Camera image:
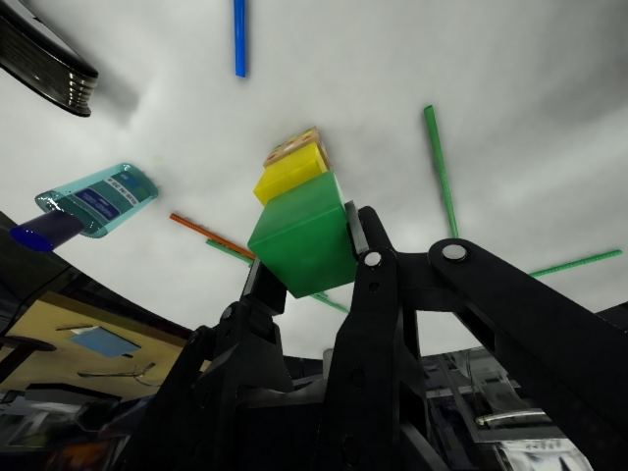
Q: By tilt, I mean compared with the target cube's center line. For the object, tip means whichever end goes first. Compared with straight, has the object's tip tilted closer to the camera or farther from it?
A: Farther from the camera.
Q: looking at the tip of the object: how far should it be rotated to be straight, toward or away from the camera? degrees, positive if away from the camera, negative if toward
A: -3°
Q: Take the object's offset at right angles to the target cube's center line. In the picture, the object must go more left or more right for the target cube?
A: More left
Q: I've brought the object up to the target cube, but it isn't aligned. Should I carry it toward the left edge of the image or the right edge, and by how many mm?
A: The left edge, 11 mm
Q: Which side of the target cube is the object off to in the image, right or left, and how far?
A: Right, 11 mm
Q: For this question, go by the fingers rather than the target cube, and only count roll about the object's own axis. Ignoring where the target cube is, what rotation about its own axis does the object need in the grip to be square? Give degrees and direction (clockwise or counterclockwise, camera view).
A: 5° counterclockwise
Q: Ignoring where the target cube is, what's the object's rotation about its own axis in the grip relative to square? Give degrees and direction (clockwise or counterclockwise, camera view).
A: 5° clockwise
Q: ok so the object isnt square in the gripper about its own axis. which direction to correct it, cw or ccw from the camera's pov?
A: ccw
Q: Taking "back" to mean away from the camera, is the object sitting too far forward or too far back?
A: too far back
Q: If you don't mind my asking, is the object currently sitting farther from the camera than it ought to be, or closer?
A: farther
